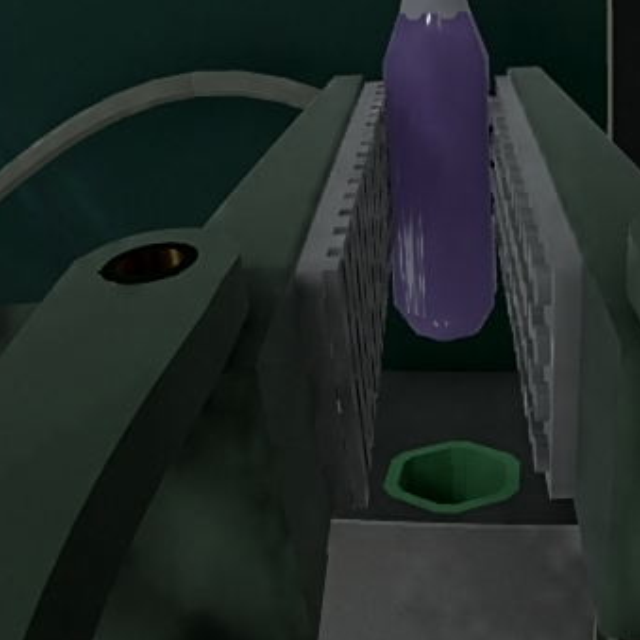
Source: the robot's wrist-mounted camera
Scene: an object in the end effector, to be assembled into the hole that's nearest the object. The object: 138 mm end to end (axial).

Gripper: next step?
Swing the object's tail end 5° farther from the camera, pivoting on its leading end. Shift the object 14.4 mm farther from the camera. Then guide it straight in.
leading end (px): [447, 325]
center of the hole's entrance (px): [453, 474]
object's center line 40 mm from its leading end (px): [436, 67]
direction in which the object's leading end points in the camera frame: [0.02, 0.90, 0.43]
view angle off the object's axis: 65°
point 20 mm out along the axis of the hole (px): [448, 377]
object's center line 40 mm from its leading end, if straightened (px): [439, 64]
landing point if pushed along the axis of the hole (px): [455, 516]
